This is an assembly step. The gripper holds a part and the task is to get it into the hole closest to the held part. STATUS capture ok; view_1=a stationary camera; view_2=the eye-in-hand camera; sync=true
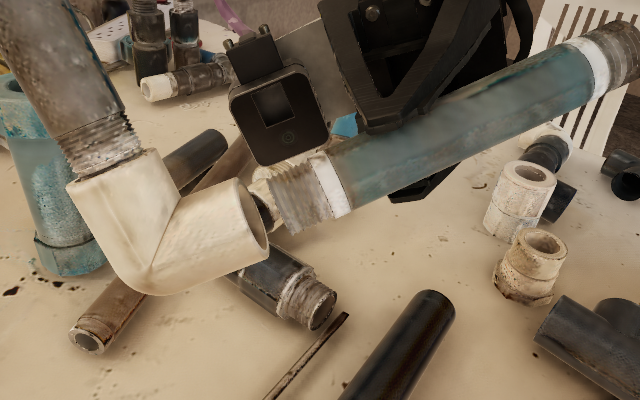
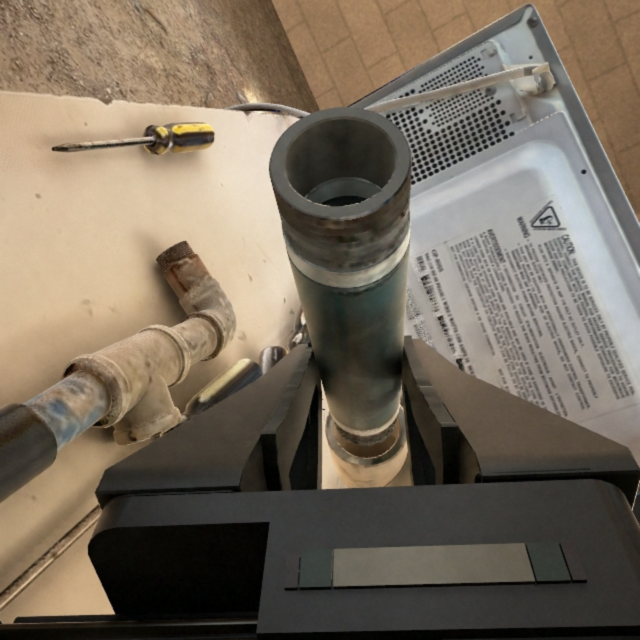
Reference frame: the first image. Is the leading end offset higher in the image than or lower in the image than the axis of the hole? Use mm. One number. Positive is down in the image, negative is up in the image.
0.0
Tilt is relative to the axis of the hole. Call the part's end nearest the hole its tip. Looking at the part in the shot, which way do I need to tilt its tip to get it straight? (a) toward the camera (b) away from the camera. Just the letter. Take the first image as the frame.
b
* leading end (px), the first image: (278, 207)
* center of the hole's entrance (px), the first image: (253, 217)
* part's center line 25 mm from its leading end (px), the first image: (351, 174)
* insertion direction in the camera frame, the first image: [-0.93, 0.36, 0.04]
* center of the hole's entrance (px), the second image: (366, 426)
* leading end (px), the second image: (365, 415)
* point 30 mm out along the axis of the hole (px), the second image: (361, 386)
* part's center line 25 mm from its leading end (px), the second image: (362, 388)
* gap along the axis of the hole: 8.7 mm
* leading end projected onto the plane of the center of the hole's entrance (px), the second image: (366, 426)
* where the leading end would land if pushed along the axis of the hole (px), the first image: (253, 217)
